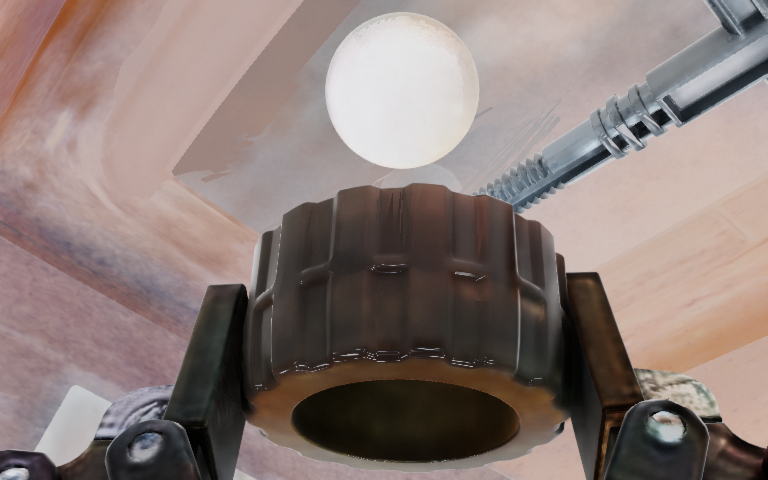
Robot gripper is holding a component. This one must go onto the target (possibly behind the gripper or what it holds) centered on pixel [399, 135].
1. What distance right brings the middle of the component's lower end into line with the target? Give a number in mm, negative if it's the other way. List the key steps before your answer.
Leading end at (407, 273), target at (399, 135)
Gap along the axis ≈ 33.9 mm
Pushed straight on, it lands at (412, 168)
Its miss has a component of 15.8 px right
Scale that way ≈ 4.42 px/mm
Offset = 15.8 / 4.42 = 3.6 mm
=> -3.6
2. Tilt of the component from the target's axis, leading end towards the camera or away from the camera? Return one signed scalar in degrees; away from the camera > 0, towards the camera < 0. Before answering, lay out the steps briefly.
If it were straight, the component would be seen about 45° from end-on
It's seen about 59° from end-on
Its back end leans 59 - 45 = 14° away from the camera, so its leading end points towards the camera
=> -14
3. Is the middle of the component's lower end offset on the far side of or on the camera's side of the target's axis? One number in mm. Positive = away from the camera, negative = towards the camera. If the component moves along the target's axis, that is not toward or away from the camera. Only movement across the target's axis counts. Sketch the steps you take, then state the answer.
Leading end at (407, 273), target at (399, 135)
Gap along the axis ≈ 33.9 mm
Pushed straight on, it lands at (412, 168)
Its miss has a component of 32.3 px away from the camera
Scale that way ≈ 3.57 px/mm
Offset = 32.3 / 3.57 = 9.0 mm
=> 9.0
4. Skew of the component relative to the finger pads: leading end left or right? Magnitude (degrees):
2° right
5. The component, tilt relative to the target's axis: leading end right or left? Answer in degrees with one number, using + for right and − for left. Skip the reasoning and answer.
-2
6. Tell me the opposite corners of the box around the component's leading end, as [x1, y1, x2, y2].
[253, 178, 564, 341]
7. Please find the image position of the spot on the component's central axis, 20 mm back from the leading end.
(406, 365)
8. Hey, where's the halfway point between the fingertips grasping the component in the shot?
(402, 305)
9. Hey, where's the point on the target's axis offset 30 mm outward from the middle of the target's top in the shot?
(392, 225)
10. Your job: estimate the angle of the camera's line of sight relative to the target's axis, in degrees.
35
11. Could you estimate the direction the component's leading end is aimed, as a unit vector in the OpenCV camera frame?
[0.03, -0.83, 0.55]
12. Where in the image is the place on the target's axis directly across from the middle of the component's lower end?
(391, 238)
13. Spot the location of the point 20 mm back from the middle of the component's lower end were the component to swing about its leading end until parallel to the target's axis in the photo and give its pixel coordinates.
(403, 351)
